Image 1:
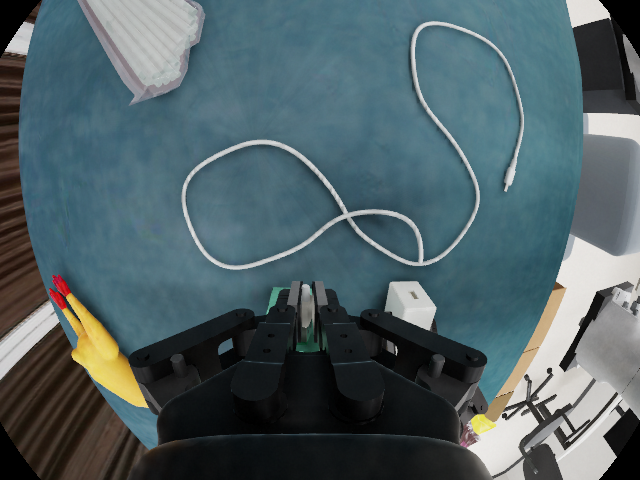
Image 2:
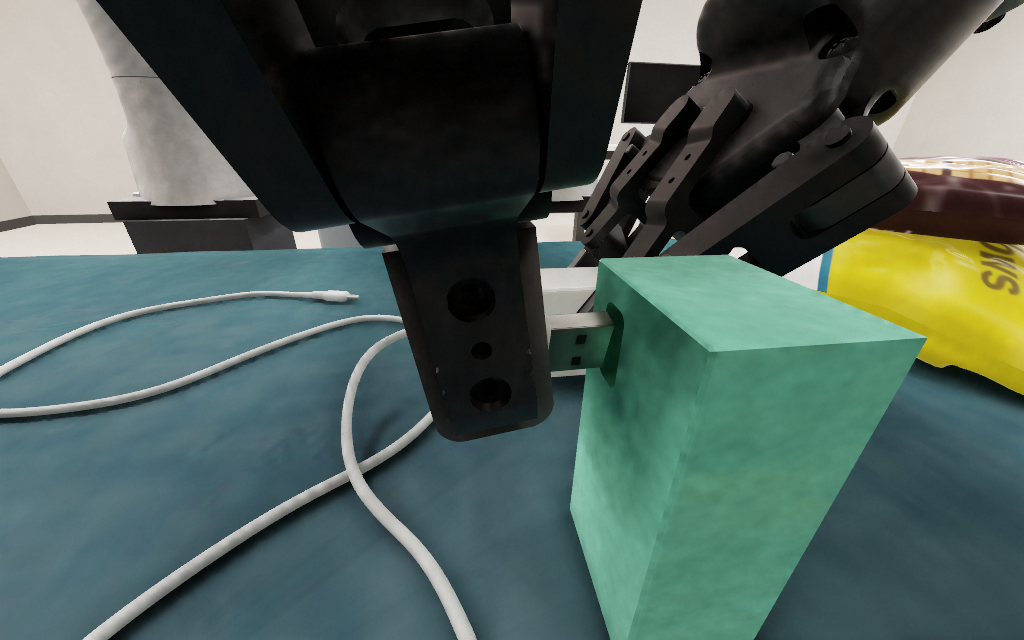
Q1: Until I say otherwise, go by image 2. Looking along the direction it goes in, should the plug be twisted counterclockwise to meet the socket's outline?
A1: Yes.

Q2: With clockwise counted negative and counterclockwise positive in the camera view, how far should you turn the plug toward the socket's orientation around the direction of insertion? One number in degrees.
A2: +15.4°

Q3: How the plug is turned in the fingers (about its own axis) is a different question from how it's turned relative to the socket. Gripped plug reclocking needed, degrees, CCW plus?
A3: +15.9°

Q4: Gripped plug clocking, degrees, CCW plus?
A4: -15.9°

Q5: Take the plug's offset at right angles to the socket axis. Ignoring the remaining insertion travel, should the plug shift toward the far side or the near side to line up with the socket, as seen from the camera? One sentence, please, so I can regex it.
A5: It should shift toward the near side.

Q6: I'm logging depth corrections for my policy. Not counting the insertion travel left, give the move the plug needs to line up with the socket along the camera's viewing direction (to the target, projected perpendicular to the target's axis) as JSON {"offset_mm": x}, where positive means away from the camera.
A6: {"offset_mm": -2.6}

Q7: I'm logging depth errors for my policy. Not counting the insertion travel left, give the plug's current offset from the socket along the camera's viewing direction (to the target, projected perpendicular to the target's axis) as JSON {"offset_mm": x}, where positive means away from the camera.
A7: {"offset_mm": 2.6}

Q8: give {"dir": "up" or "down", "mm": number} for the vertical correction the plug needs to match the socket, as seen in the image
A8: {"dir": "down", "mm": 1.1}

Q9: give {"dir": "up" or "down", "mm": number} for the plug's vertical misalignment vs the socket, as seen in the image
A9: {"dir": "up", "mm": 1.1}
